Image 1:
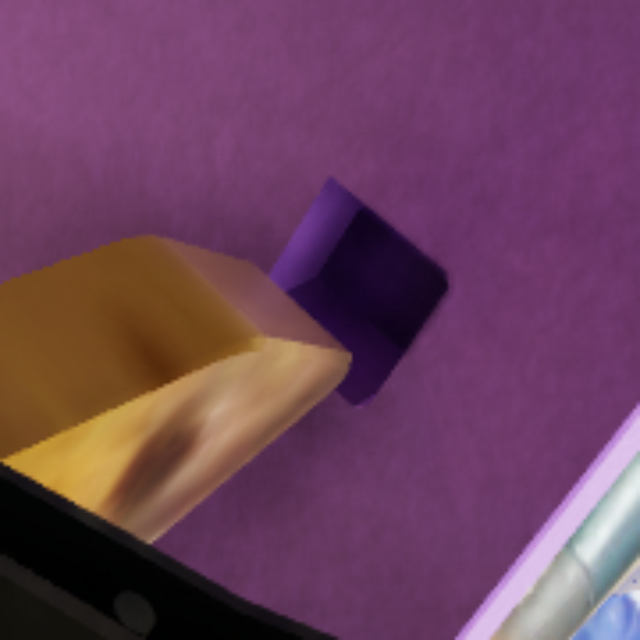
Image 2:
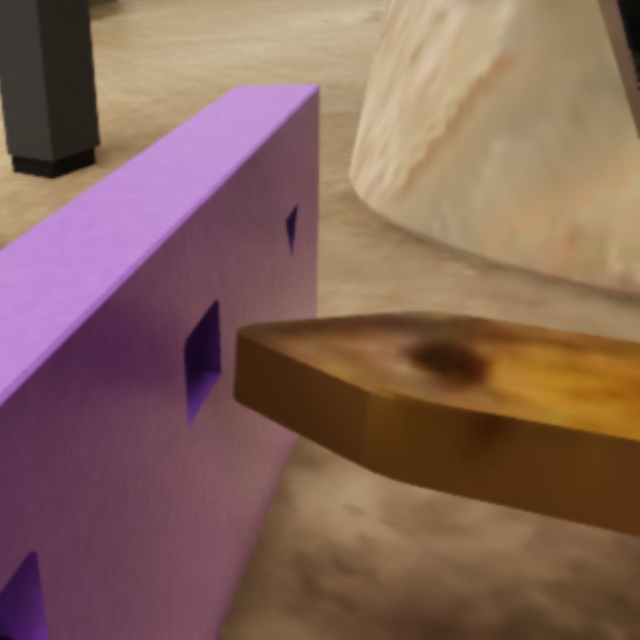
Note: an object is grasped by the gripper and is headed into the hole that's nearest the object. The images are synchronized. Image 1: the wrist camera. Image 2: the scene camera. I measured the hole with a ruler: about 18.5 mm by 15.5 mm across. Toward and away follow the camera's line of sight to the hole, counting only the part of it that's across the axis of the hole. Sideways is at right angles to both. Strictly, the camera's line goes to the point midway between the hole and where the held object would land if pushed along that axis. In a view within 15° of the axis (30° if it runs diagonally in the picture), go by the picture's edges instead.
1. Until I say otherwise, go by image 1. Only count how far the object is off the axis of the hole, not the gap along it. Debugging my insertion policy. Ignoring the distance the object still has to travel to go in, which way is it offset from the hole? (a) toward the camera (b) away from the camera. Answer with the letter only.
b
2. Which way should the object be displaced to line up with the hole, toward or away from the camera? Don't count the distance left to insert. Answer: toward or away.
toward
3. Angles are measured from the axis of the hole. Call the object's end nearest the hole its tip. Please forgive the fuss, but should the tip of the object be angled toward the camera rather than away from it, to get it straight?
No
